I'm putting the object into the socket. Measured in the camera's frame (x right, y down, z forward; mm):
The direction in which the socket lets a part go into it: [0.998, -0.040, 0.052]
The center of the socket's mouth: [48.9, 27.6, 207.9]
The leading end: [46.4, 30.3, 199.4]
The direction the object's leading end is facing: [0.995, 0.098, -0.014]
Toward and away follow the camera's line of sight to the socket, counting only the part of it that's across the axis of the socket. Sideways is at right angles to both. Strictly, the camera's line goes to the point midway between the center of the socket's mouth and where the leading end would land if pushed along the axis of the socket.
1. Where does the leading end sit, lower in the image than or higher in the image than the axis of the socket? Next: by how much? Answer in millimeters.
lower, 4 mm
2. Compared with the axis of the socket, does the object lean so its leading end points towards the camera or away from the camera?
towards
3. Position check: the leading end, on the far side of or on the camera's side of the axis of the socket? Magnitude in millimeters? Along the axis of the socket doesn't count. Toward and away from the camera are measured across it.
camera's side, 8 mm
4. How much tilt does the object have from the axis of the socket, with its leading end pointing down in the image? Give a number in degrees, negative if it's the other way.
8
